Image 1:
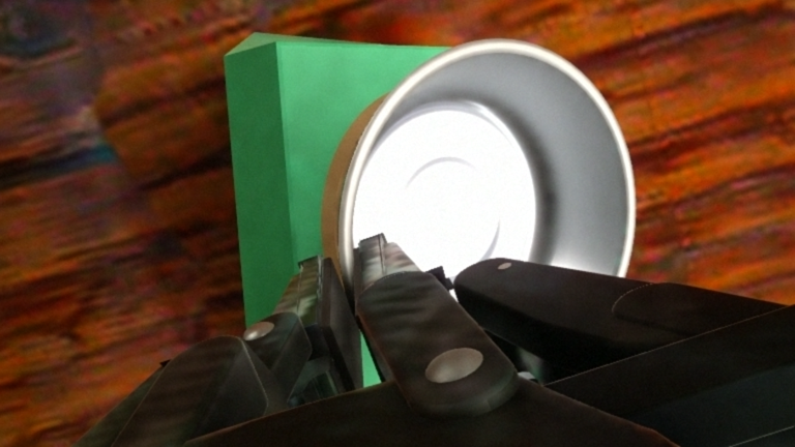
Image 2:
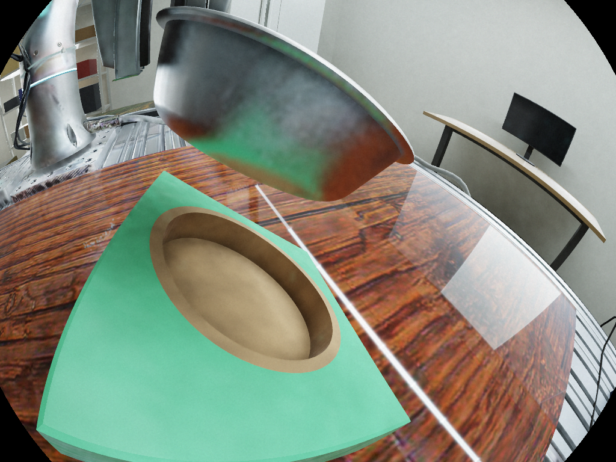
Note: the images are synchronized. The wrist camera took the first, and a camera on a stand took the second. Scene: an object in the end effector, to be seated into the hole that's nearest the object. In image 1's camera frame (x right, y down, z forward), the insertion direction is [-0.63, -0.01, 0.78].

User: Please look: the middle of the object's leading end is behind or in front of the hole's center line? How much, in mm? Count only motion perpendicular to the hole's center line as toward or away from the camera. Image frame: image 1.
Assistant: In front, 25.4 mm
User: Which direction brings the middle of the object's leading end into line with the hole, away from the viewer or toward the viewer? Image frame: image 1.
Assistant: Away
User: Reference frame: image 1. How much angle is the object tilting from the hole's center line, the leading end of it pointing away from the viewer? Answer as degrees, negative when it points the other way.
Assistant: 8
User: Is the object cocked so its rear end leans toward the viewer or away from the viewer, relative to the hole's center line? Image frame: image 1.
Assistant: Toward
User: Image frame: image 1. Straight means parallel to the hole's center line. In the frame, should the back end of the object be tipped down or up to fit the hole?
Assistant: up
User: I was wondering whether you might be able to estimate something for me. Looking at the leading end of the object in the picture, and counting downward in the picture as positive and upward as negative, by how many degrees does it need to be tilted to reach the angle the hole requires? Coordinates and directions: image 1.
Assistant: +6°
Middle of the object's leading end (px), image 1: (445, 215)
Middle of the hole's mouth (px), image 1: (435, 222)
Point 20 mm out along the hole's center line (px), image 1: (487, 222)
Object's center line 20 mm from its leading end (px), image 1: (499, 224)
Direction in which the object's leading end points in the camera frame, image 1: [-0.52, -0.10, 0.85]
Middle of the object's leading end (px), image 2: (247, 149)
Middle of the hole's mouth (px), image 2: (256, 274)
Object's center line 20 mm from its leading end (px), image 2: (284, 88)
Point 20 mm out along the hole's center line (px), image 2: (291, 229)
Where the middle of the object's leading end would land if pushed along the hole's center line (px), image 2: (190, 236)
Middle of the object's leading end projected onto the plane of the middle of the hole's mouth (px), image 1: (360, 215)
